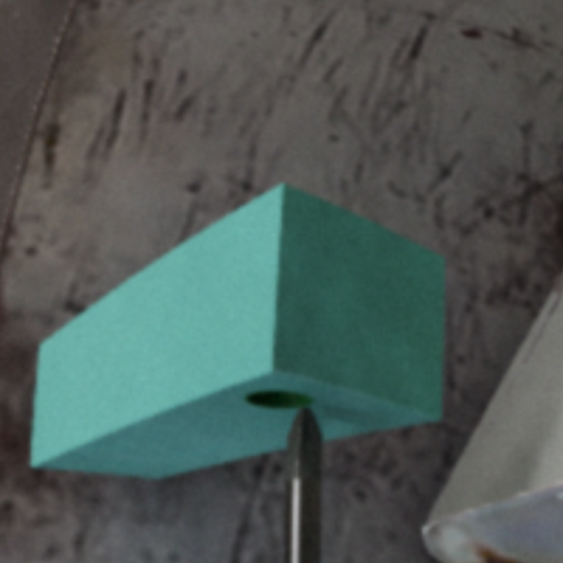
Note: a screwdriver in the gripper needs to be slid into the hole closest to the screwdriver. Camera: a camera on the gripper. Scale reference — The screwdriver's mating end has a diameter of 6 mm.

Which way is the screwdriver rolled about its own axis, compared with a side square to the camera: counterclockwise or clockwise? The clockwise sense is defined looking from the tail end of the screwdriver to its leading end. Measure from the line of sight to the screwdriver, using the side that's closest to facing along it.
Clockwise
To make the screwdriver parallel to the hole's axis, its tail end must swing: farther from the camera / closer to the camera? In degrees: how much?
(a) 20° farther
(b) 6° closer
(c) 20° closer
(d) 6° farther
b
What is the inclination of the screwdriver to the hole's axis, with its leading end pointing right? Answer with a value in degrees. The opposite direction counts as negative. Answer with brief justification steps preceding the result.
Leading end at (305, 407)
20 mm back along its center line: (303, 529)
If it were straight, that would be at (299, 529)
The difference has a component of 3.8 px right
At about 6.32 px/mm, that's 3.8 / 6.32 = 0.6 mm
Its tail end leans asin(0.6 / 20) = 2° that way, so its leading end points left
So: -2
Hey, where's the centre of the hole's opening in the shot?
(278, 399)
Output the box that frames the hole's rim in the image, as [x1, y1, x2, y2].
[247, 391, 311, 407]
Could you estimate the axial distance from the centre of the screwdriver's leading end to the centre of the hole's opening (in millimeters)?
1.1 mm
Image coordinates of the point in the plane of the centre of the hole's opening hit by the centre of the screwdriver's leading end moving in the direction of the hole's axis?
(305, 401)
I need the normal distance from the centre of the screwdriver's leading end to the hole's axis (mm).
4.2 mm
